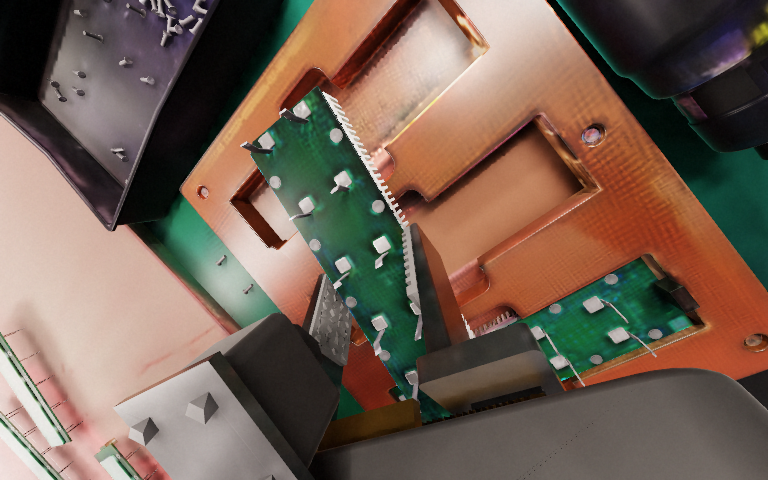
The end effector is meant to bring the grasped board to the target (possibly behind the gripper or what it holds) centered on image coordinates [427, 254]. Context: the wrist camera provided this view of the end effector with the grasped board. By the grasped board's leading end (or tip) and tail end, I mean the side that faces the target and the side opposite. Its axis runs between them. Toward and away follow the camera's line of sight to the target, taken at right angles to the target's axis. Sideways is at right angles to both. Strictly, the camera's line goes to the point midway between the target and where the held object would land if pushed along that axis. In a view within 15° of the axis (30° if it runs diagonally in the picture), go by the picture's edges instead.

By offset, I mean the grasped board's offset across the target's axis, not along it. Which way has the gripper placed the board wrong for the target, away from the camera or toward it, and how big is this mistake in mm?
Away from the camera, 9.3 mm.

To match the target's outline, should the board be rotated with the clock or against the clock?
against

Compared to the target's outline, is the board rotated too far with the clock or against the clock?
with

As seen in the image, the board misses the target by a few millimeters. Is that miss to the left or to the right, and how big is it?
To the left, 16.9 mm

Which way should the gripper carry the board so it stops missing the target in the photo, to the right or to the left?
It should carry it to the right.
